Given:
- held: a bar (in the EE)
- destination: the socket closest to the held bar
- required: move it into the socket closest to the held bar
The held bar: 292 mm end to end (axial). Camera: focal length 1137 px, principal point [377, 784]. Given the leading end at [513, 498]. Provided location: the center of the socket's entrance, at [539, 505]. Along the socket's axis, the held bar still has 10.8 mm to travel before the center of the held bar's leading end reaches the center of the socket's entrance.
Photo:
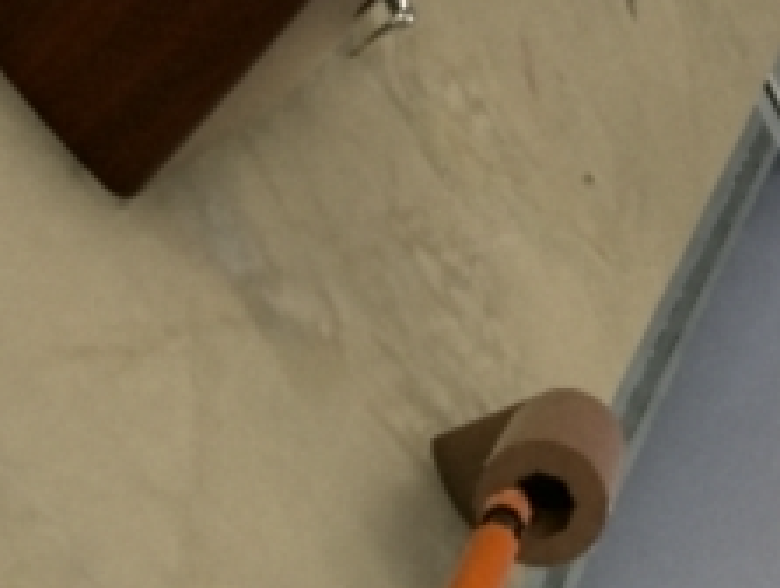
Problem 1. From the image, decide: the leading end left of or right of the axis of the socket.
Left
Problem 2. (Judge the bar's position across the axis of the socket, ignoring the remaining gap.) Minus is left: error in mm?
-5.8 mm
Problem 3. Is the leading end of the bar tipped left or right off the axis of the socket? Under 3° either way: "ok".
ok
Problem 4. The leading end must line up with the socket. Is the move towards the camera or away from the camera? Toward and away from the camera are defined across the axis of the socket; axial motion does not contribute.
Away
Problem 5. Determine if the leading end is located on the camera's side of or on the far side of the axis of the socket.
Camera's side
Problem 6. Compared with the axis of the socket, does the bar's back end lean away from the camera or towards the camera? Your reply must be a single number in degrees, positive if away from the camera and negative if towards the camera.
+1
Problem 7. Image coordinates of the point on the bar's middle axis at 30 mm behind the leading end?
[488, 558]
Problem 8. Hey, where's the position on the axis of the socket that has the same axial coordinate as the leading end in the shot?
[532, 524]
